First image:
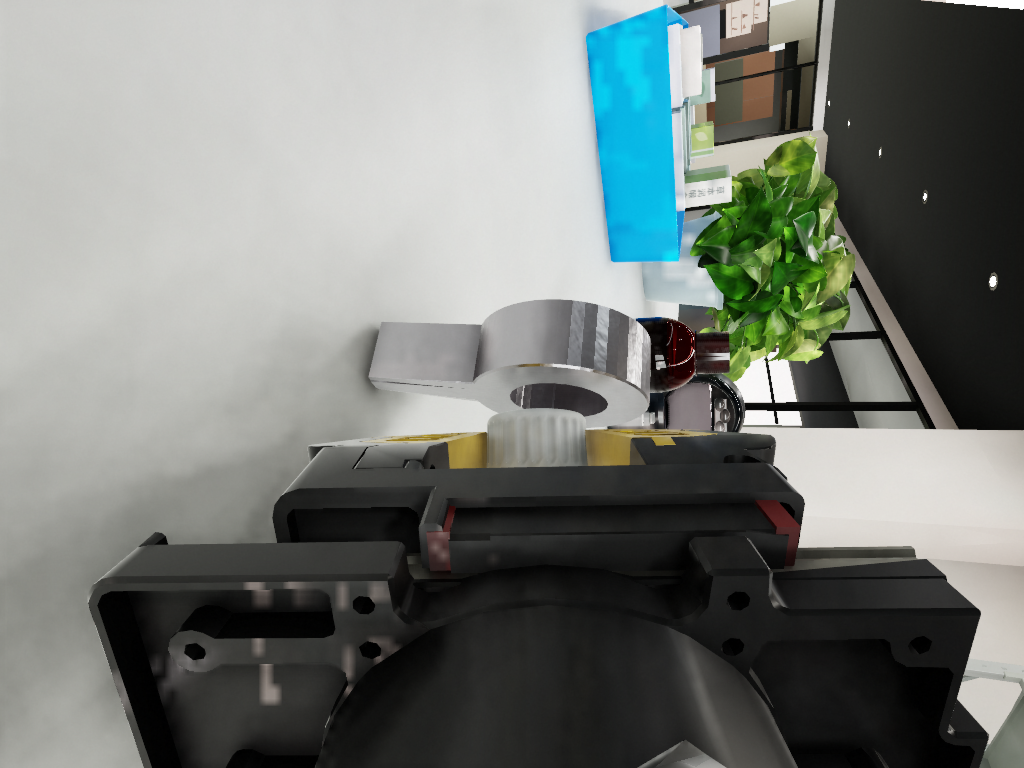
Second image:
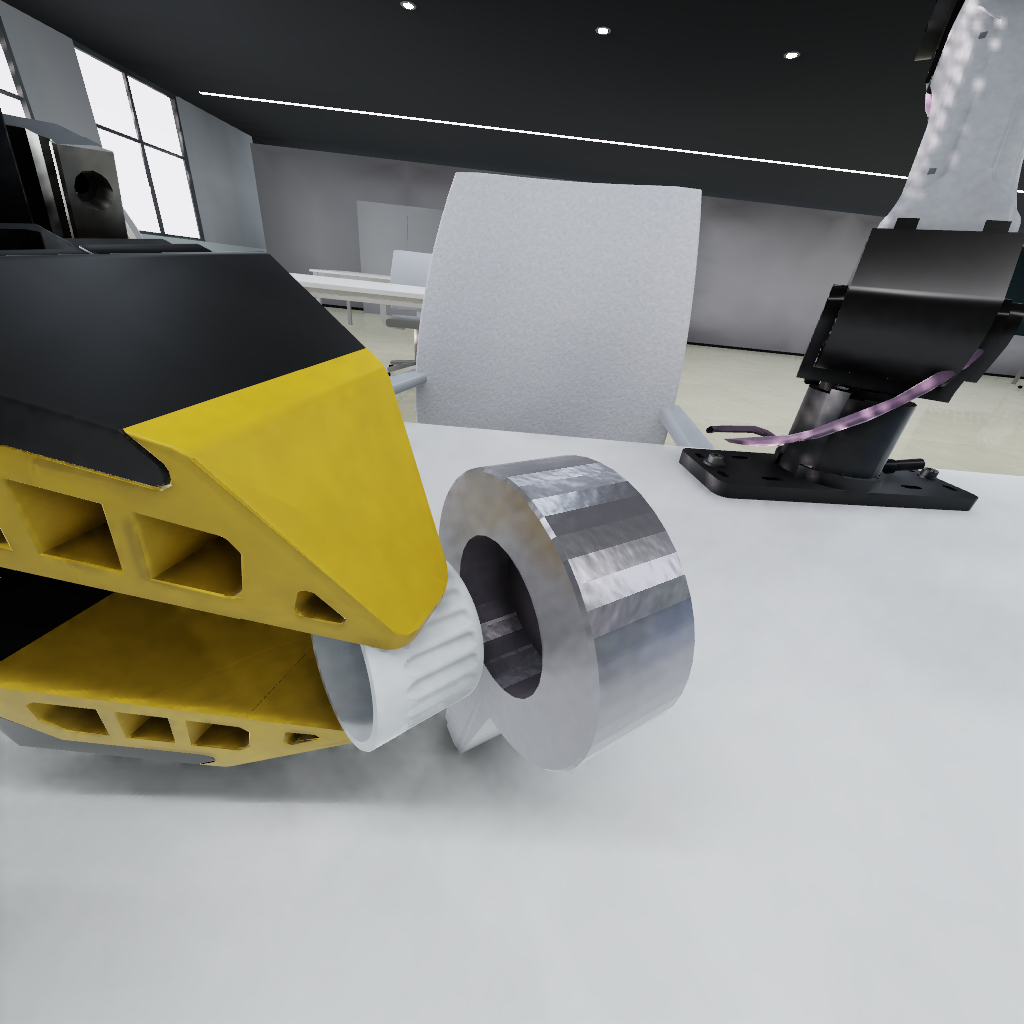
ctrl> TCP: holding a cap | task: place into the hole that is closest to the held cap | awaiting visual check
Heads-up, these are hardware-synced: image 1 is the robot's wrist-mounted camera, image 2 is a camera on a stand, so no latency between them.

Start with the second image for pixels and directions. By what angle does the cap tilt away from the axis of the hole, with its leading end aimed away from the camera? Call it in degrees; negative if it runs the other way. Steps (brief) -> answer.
If it were straight, the cap would be seen about 73° from end-on
It's seen about 63° from end-on
Its back end leans 73 - 63 = 10° nearer to the camera, so its leading end points further from the camera
Answer: 10
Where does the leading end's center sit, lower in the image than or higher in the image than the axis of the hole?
Higher
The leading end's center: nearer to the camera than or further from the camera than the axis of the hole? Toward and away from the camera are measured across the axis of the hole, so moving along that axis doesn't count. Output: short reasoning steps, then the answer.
The second image: leading end at [441, 620], hole at [494, 615]
The first image: leading end at [536, 417], hole at [558, 401]
Let g be the gap along the axis, d the offset away from the second image's camera, and s the offset downward in the second image
s ≈ -2.3 mm
In the second image it looks 10.1 mm out along the axis: 0.91 g + 0.4 d + 0.01 s = 10.1
In the first image it looks -6.1 mm across the axis (right is positive): -0.89 d - 0.45 s = -6.1
Solving: g = 7.6 mm, d = 8.0 mm
Answer: Further
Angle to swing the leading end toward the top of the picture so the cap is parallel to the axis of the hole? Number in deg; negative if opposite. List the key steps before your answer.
Leading end at [441, 620]
20 mm back along its center line: [338, 660]
If it were straight, that would be at [332, 655]
The difference has a component of 6.6 px toward the bottom of the picture
At about 6.09 px/mm, that's 6.6 / 6.09 = 1.1 mm
Its back end leans asin(1.1 / 20) = 3° that way, so its leading end points toward the top of the picture
Answer: -3
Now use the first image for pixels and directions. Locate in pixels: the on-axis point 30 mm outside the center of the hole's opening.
[549, 497]
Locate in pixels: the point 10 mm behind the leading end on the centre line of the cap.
[537, 450]
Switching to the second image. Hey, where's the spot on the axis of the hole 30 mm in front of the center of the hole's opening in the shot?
[322, 673]
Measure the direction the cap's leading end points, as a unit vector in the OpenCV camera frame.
[0.75, -0.17, 0.64]
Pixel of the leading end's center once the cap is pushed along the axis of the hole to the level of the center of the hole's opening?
[476, 609]
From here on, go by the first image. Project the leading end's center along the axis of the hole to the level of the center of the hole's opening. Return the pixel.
[538, 393]
